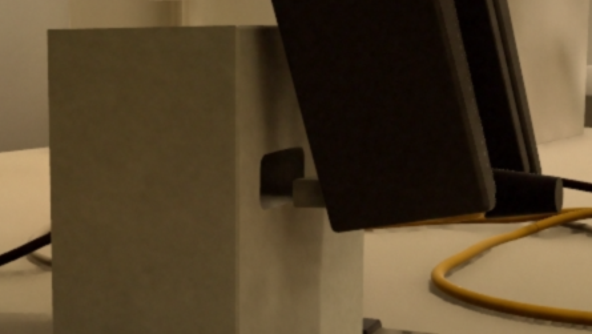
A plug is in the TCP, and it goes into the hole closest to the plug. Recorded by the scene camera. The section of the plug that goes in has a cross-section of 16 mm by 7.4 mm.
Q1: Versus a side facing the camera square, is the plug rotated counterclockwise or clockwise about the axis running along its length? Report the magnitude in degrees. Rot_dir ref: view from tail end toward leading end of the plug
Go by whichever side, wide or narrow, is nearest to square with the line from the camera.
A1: counterclockwise, 6 deg

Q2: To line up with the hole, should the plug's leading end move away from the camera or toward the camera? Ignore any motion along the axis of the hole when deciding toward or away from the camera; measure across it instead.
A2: toward

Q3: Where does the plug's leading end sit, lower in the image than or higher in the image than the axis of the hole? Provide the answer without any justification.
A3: lower

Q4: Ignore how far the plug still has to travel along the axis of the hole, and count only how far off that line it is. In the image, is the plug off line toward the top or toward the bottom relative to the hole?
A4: Toward the bottom

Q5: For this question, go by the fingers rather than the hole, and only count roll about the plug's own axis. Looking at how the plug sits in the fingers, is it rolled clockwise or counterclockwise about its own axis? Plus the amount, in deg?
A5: clockwise, 6 deg

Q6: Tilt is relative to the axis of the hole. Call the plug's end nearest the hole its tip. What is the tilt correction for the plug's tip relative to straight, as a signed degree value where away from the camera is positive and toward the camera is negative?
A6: -2°

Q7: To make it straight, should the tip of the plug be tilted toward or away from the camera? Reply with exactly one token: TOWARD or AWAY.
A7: TOWARD

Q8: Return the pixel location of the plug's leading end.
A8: [307, 190]

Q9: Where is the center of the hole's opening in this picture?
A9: [283, 177]

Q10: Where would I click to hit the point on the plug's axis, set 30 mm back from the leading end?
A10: [494, 193]

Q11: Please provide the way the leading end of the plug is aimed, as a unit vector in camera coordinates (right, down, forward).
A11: [-0.81, -0.01, 0.59]

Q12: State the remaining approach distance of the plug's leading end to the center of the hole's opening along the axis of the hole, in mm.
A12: 2 mm

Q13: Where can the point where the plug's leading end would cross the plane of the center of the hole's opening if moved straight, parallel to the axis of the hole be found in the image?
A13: [295, 189]

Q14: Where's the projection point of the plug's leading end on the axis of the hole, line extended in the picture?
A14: [295, 178]

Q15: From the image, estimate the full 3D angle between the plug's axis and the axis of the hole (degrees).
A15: 3 deg
